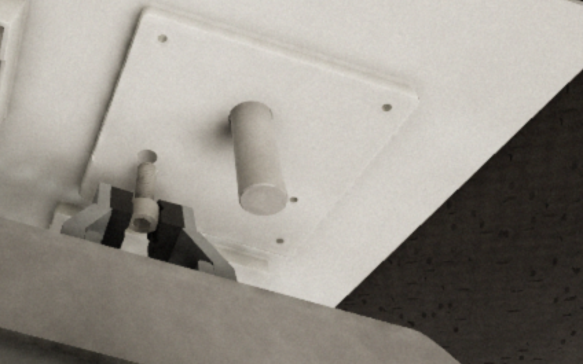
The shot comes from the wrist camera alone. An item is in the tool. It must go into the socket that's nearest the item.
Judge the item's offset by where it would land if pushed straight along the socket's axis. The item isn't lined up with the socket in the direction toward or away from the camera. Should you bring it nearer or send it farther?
Nearer
